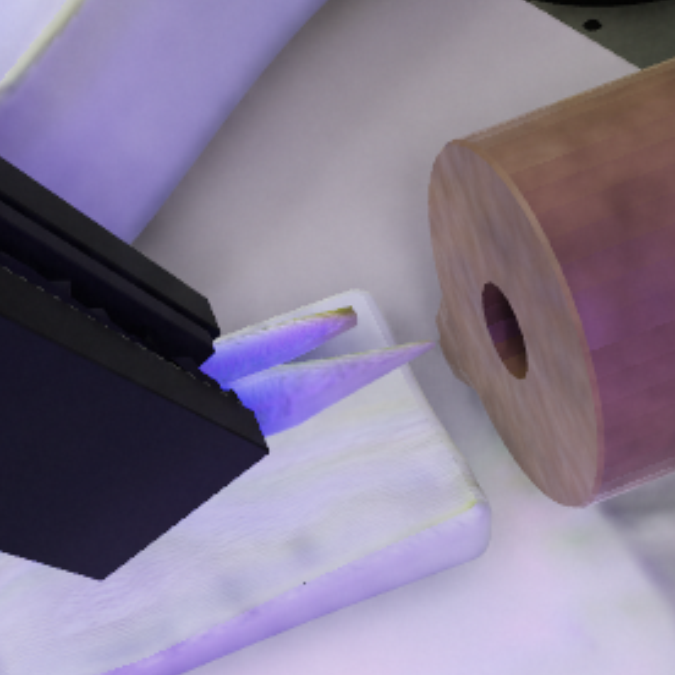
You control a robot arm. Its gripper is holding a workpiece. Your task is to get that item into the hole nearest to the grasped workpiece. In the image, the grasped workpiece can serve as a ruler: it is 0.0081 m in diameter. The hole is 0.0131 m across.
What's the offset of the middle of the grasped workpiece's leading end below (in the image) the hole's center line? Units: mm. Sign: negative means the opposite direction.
-2

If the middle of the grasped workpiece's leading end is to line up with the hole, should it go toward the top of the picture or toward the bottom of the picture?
Down

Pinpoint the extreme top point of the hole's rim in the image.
(486, 282)

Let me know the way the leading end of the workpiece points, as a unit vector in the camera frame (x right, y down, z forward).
[0.94, -0.34, 0.02]

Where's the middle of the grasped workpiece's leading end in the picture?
(433, 343)

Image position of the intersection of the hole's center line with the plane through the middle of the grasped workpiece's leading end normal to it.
(437, 356)

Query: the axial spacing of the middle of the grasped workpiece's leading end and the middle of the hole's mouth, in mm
9

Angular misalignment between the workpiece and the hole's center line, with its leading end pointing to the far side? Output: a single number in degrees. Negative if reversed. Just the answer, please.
0

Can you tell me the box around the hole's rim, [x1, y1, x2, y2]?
[482, 282, 527, 379]

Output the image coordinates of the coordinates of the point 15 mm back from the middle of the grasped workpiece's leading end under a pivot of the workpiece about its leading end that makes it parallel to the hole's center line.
(324, 384)

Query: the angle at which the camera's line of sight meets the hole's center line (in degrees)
73

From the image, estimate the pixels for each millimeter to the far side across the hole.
2.3

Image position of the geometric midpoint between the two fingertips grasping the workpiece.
(149, 436)

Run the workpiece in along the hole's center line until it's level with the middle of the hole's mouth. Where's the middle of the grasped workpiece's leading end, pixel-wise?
(501, 317)
